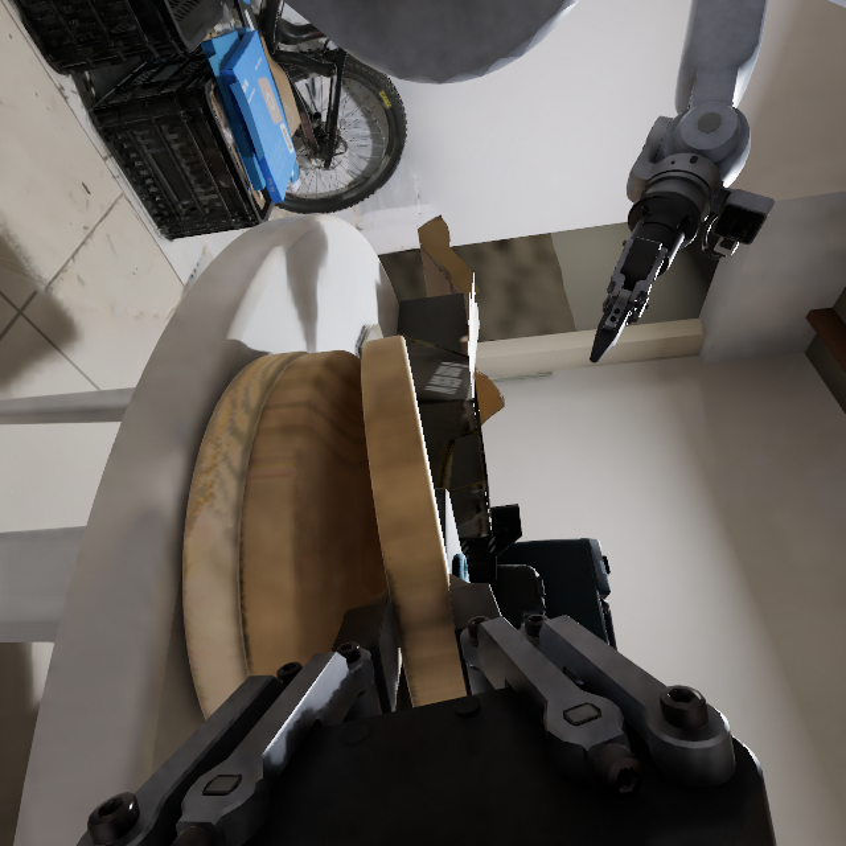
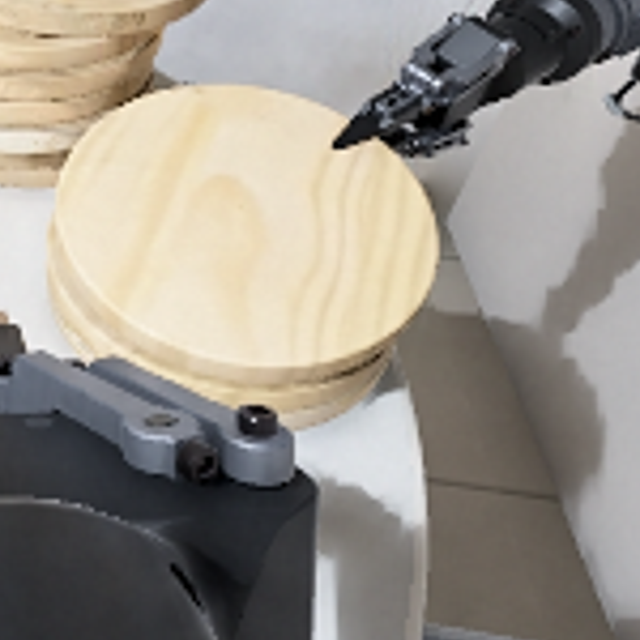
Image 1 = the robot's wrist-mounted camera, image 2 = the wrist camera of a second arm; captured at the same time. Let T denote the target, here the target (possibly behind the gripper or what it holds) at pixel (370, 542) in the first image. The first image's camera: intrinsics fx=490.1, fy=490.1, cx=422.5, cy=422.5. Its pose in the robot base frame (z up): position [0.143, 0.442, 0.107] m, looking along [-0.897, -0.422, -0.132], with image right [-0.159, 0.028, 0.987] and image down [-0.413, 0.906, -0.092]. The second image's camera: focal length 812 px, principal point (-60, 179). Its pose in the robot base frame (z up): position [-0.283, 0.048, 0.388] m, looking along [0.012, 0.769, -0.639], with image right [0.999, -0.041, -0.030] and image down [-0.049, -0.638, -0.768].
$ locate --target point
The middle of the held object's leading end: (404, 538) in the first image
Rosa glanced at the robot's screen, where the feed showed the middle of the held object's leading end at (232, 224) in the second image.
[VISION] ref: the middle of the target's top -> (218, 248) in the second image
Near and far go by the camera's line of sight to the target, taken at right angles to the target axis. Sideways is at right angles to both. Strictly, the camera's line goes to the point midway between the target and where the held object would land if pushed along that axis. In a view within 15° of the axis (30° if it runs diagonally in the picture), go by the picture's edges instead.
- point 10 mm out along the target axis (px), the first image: (388, 541)
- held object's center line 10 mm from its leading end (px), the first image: (423, 535)
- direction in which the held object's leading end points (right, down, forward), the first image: [-0.98, 0.19, 0.00]
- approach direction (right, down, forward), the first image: [-0.99, 0.09, 0.13]
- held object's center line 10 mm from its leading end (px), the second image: (235, 213)
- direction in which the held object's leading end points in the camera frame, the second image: [0.10, 0.66, 0.74]
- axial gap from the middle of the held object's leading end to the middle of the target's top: 20 mm
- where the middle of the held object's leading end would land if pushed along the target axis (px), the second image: (226, 248)
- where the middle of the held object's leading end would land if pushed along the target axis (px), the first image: (367, 540)
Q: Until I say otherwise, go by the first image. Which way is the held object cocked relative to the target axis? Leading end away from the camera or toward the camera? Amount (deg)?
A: 6 degrees toward
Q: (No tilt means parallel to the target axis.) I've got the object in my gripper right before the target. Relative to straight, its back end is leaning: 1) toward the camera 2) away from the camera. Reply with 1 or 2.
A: 2
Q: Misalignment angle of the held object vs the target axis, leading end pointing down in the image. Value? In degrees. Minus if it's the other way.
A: 7
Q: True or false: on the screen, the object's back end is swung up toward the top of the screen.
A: True
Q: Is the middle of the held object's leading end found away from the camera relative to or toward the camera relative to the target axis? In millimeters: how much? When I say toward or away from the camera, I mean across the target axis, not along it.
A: Hard to tell from this view: probably between 14 mm toward and 2 mm toward. A closer look or another angle would help.
